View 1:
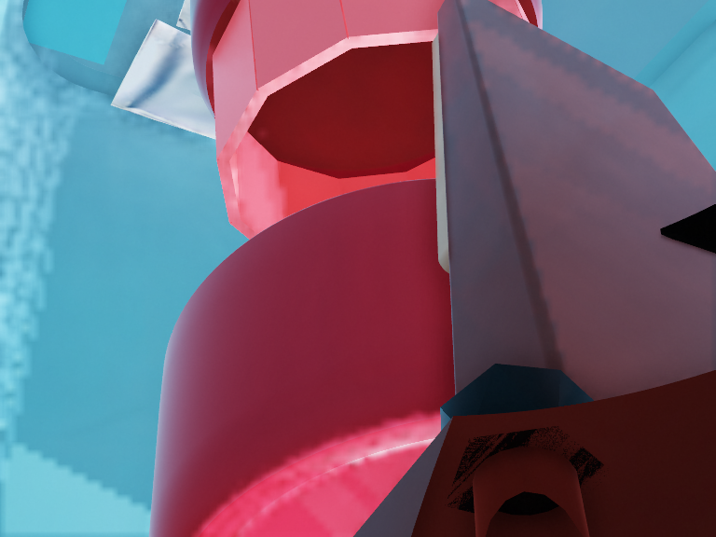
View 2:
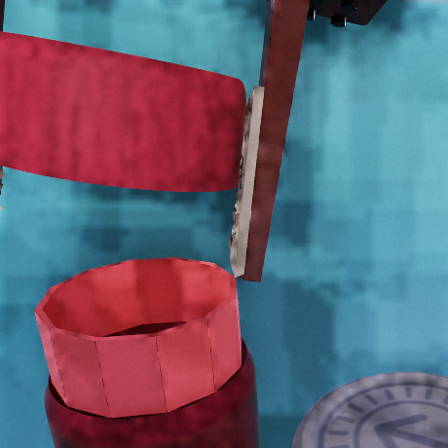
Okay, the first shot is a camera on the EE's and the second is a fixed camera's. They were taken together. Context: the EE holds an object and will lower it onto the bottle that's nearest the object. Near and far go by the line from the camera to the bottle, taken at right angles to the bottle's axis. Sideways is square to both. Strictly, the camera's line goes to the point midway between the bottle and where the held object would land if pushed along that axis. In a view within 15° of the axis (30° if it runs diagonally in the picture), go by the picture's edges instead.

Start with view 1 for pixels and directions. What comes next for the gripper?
Tilt the object's tail end 13° to the far side, pivoting on its leading end. Move the object 2.6 mm right. Then push it straight on.
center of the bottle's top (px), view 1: [396, 175]
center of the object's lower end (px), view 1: [414, 379]
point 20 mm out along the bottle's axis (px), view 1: [426, 312]
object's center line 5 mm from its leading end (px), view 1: [423, 419]
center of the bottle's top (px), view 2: [142, 292]
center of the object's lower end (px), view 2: [119, 168]
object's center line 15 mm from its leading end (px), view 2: [124, 94]
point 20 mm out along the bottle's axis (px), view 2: [128, 207]
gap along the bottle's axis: 27.9 mm
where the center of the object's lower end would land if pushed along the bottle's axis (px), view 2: [138, 288]
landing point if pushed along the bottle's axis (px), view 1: [373, 175]
